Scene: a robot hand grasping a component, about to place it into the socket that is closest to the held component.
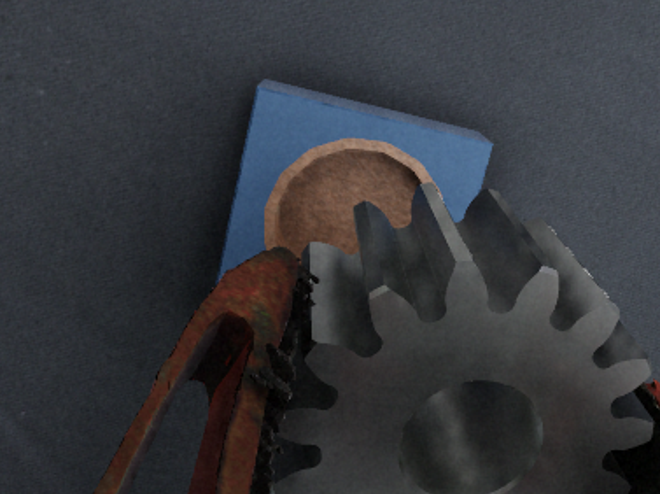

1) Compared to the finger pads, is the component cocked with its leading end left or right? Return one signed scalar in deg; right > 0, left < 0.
-0.3
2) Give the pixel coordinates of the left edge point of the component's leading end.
(273, 342)
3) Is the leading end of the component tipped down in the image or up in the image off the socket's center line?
up
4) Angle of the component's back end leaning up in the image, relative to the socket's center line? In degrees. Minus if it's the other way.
-5.8
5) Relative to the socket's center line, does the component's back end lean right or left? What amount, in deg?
1.9° right
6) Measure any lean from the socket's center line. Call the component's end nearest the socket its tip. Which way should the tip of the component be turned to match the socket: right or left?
Right
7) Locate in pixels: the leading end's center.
(433, 328)
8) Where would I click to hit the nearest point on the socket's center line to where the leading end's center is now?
(378, 425)
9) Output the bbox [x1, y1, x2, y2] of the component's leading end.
[275, 182, 579, 456]
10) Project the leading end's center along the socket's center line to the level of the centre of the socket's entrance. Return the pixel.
(384, 175)
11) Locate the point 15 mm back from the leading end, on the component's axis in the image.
(453, 390)
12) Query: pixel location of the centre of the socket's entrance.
(356, 227)
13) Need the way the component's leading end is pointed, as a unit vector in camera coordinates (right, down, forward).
[-0.20, -0.33, 0.92]
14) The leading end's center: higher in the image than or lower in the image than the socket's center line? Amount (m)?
0.0139 m higher
